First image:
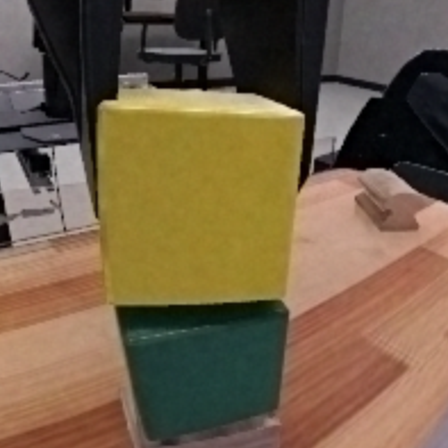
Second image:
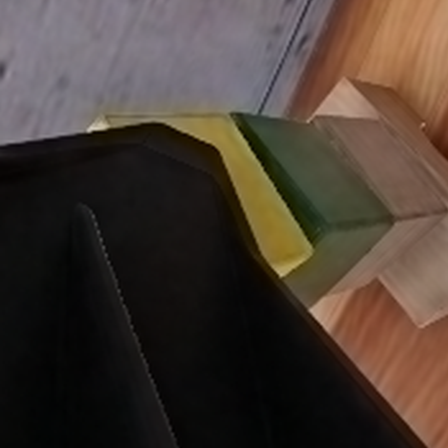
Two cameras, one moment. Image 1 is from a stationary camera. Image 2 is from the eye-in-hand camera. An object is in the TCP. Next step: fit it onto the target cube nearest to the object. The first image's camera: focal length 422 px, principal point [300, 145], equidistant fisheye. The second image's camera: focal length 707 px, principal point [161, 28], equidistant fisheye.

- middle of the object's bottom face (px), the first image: [189, 263]
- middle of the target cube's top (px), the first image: [187, 277]
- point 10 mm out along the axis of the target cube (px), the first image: [186, 229]
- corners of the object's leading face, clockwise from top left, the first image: [116, 231], [247, 230], [288, 300], [105, 308]
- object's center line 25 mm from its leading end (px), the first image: [193, 125]
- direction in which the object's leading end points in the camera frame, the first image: [-0.10, 0.98, 0.19]
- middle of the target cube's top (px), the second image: [228, 220]
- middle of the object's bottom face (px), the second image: [218, 224]
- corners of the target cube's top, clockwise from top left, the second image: [229, 106], [328, 229], [225, 333], [146, 211]
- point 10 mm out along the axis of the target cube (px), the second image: [191, 222]
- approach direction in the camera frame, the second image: [0.69, 0.17, 0.70]
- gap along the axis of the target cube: 2.9 mm
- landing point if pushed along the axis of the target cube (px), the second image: [228, 224]
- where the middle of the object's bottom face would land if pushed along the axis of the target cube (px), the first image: [189, 276]
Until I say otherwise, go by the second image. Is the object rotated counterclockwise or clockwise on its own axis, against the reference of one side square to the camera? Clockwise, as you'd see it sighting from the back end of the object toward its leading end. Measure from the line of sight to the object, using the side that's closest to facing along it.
counterclockwise
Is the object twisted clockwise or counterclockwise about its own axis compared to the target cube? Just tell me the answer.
clockwise
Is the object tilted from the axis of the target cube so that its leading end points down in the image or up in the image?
up
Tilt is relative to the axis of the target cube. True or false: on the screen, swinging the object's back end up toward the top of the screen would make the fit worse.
False
